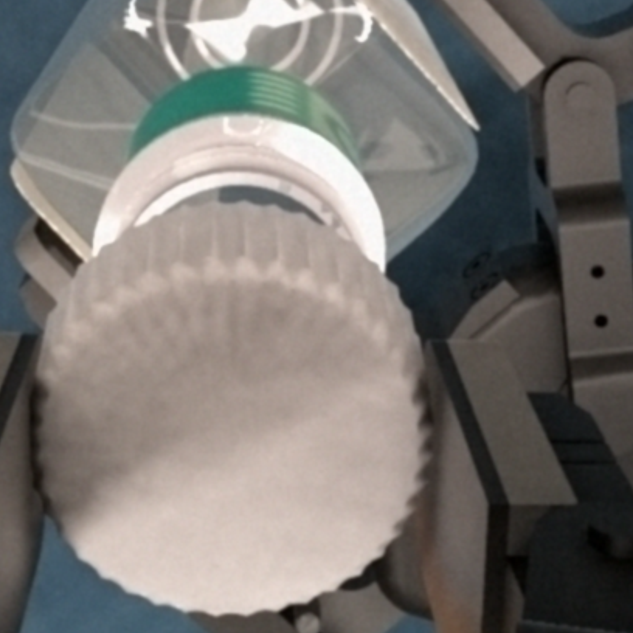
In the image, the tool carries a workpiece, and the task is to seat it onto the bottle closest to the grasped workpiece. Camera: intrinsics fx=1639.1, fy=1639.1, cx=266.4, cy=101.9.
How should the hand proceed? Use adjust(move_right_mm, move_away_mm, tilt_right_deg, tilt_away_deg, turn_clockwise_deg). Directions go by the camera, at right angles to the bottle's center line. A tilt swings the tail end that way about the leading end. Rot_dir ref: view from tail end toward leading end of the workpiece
adjust(0.4, 5.4, -1, -6, 0)
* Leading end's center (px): (230, 374)
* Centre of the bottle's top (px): (238, 293)
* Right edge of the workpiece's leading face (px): (421, 382)
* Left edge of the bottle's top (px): (111, 287)
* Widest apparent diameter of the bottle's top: 253 px
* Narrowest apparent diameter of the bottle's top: 236 px
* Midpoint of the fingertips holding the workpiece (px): (233, 458)
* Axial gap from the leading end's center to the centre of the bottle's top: 38.8 mm
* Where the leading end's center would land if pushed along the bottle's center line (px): (237, 250)
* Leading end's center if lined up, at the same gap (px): (231, 426)
